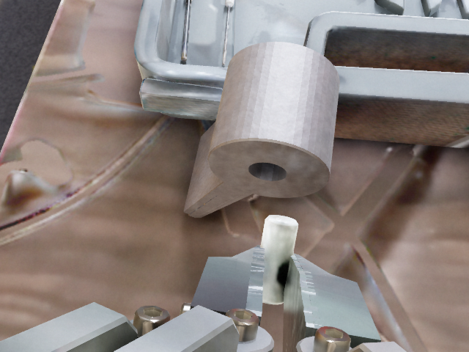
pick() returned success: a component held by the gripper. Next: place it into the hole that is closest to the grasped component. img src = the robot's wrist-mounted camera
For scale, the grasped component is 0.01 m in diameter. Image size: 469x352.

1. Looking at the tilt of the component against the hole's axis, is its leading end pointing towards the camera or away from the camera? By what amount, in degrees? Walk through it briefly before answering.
If it were straight, the component would be seen about 68° from end-on
It's seen about 102° from end-on
Its tail end leans 102 - 68 = 34° away from the camera, so its leading end points towards the camera
Final answer: towards, 34°
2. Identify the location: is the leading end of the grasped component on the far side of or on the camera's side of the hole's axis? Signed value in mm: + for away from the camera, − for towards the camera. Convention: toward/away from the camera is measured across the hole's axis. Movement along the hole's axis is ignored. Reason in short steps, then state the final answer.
Leading end at (282, 218), hole at (267, 171)
Gap along the axis ≈ 16.3 mm
Pushed straight in, it lands at (290, 165)
Its miss has a component of 10.2 px towards the camera
Scale that way ≈ 1.6 px/mm
Offset = 10.2 / 1.6 = 6.4 mm
Final answer: -6.4
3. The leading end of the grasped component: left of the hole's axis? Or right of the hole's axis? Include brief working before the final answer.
Leading end at (282, 218), hole at (267, 171)
Gap along the axis ≈ 16.3 mm
Pushed straight in, it lands at (290, 165)
Its miss has a component of 21.2 px right
Scale that way ≈ 3.51 px/mm
Offset = 21.2 / 3.51 = 6.0 mm
Final answer: right
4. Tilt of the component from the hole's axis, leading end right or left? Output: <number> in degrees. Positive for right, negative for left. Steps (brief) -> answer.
Leading end at (282, 218)
20 mm back along its center line: (269, 289)
If it were straight, that would be at (271, 292)
The difference has a component of 1.7 px left
At about 3.85 px/mm, that's 1.7 / 3.85 = 0.4 mm
Its tail end leans asin(0.4 / 20) = 1° that way, so its leading end points right
Final answer: 1
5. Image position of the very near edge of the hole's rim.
(268, 162)
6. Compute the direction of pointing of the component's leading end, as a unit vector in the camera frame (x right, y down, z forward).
[0.16, -0.98, -0.15]
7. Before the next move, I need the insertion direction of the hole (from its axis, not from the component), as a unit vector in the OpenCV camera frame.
[0.17, -0.89, 0.43]
